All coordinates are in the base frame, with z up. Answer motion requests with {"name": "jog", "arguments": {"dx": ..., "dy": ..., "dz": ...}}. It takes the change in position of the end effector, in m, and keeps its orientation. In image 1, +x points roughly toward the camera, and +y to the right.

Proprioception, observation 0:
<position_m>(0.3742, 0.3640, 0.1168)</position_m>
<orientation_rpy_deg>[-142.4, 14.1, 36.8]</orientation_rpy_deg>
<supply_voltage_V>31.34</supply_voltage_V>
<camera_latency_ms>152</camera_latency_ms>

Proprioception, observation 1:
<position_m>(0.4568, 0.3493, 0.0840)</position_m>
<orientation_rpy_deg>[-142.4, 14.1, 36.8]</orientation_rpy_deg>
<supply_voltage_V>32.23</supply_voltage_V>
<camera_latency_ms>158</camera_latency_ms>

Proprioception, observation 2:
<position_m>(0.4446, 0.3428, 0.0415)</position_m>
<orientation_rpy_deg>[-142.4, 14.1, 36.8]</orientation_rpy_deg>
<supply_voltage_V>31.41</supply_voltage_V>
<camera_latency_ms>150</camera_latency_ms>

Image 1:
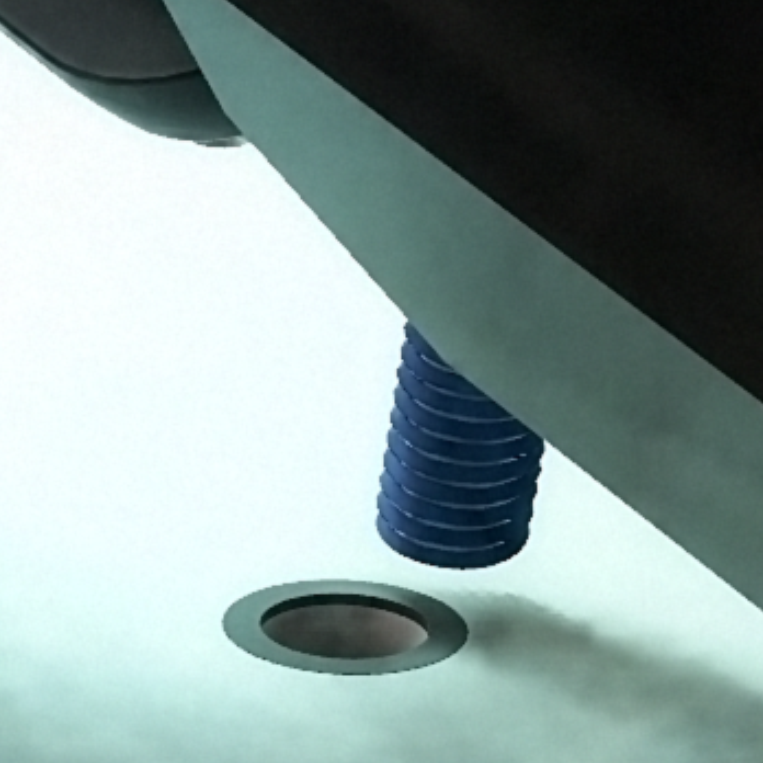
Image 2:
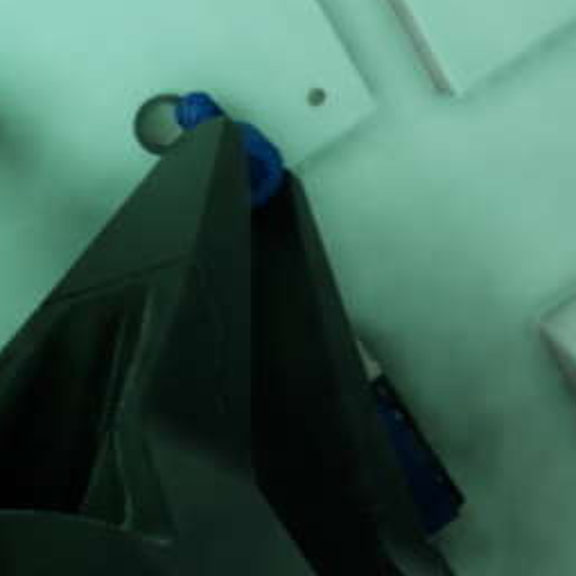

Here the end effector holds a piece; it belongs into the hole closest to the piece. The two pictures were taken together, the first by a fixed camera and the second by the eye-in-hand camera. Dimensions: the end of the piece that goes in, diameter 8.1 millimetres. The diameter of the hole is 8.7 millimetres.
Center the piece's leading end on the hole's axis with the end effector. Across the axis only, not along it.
{"name": "jog", "arguments": {"dx": 0.0030, "dy": -0.0055, "dz": 0.0000}}

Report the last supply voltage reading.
31.41 V
